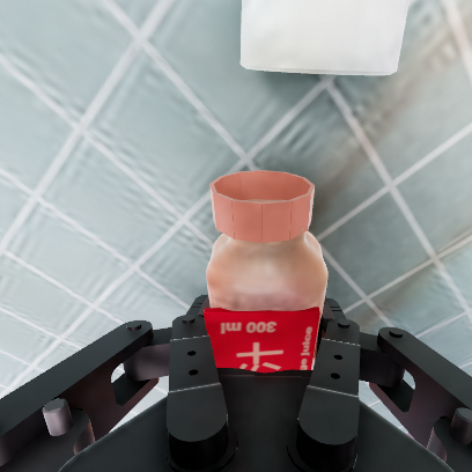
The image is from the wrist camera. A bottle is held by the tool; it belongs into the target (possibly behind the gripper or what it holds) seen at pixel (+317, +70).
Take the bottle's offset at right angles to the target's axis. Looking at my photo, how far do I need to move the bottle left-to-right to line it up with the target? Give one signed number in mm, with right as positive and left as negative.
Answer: +15 mm
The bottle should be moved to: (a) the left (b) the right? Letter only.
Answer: b
